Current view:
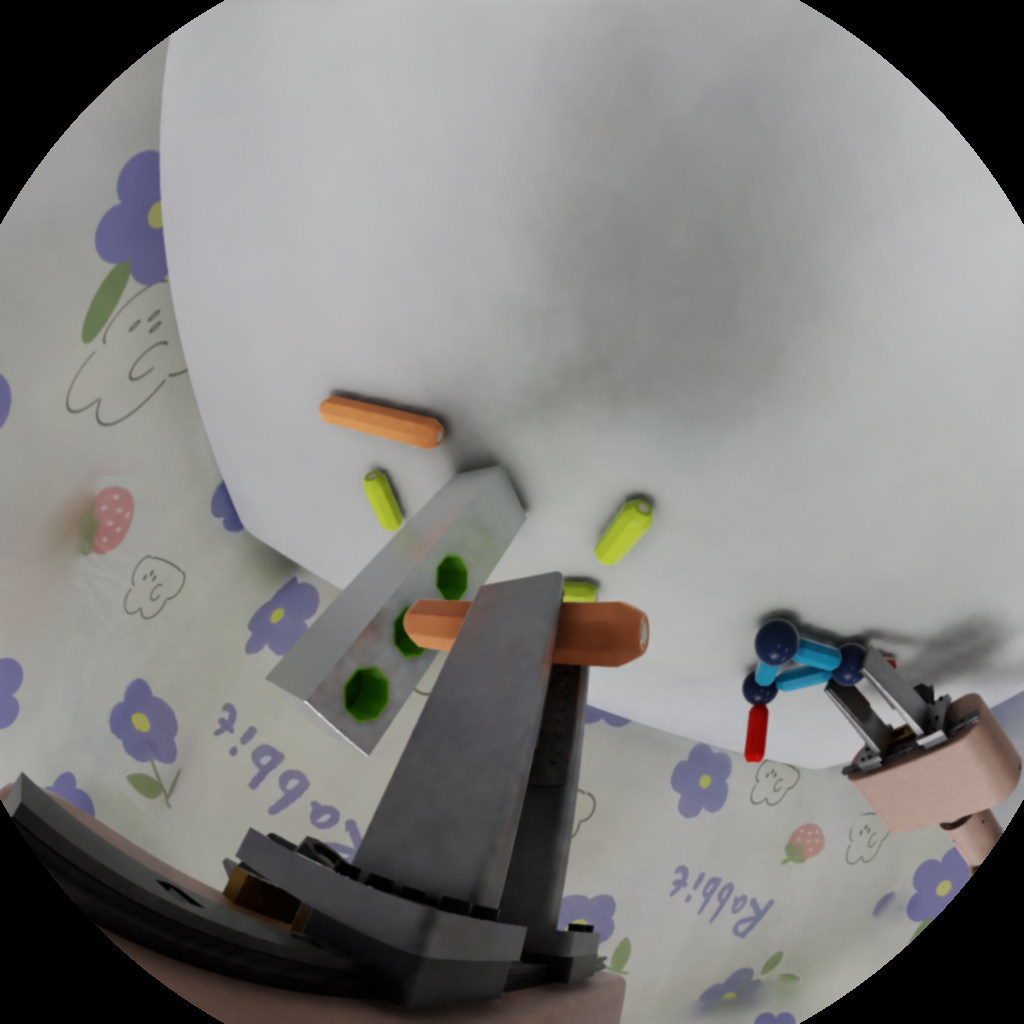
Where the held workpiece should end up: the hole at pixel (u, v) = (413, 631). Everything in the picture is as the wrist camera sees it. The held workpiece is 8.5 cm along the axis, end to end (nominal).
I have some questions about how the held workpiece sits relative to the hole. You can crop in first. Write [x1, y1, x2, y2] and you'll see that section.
[320, 530, 490, 700]
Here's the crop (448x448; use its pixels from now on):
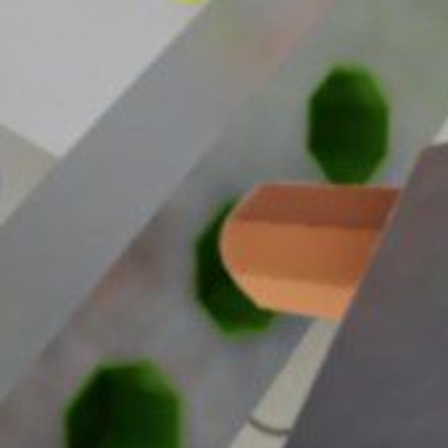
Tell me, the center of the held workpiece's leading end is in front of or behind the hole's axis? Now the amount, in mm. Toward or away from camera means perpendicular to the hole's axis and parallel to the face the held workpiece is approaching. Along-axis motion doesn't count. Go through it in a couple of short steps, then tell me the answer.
Leading end at [248, 241], hole at [245, 268]
Gap along the axis ≈ 13.9 mm
Pushed straight in, it lands at [185, 234]
Its miss has a component of 63.3 px toward the viewer
Scale that way ≈ 4.86 px/mm
Offset = 63.3 / 4.86 = 13.0 mm
Answer: 13.0 mm in front
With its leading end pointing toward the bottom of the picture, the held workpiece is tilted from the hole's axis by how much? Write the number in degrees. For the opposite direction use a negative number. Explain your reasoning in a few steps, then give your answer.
Leading end at [248, 241]
20 mm back along its center line: [353, 251]
If it were straight, that would be at [353, 252]
The difference has a component of 0.8 px toward the top of the picture
At about 7.69 px/mm, that's 0.8 / 7.69 = 0.1 mm
Its rear end leans asin(0.1 / 20) = 0° that way
Answer: 0
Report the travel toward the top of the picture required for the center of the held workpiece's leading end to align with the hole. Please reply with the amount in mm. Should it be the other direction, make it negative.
-4.1
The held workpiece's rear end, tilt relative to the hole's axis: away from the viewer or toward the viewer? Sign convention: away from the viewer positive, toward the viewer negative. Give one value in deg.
0
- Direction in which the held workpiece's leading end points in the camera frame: [-0.83, 0.11, 0.55]
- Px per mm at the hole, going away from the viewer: 4.6
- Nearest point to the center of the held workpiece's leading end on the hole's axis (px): [308, 276]
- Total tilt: 0°
